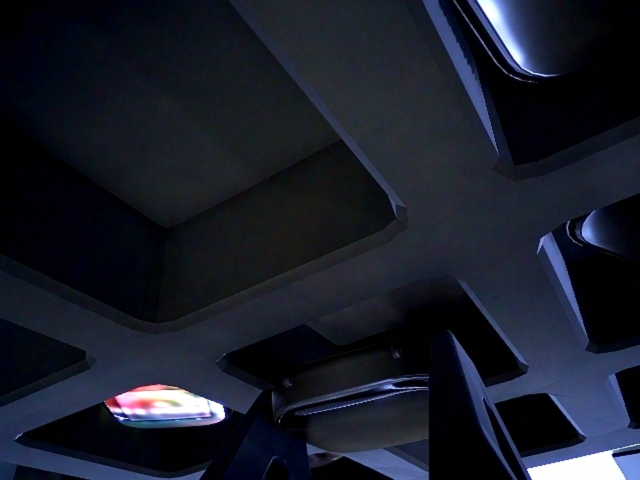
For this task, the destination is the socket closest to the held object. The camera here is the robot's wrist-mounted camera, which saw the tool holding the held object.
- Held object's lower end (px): (373, 376)
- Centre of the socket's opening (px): (384, 368)
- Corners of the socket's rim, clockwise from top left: (206, 362), (452, 268), (534, 374), (342, 428)
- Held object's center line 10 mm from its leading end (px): (380, 417)
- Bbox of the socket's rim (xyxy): [206, 268, 534, 428]
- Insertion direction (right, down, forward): [-0.08, -0.78, 0.62]
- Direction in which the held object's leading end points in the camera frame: [-0.12, -0.82, 0.56]
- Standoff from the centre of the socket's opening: 3.2 mm
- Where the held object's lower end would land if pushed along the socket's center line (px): (371, 364)
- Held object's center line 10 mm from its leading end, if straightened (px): (379, 416)
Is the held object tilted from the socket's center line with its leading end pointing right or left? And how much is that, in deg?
Left, 2°
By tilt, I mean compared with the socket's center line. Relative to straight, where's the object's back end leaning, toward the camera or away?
It's leaning away from the camera.
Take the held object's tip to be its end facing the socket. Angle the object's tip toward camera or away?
away
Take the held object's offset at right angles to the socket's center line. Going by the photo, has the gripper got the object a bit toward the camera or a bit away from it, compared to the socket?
A bit toward the camera, 3.7 mm.
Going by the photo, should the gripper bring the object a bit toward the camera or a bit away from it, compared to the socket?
A bit away from the camera, 3.7 mm.
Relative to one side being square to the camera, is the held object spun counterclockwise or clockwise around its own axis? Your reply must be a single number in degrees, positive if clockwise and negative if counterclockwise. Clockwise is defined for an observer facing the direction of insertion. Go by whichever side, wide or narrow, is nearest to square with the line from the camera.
-14
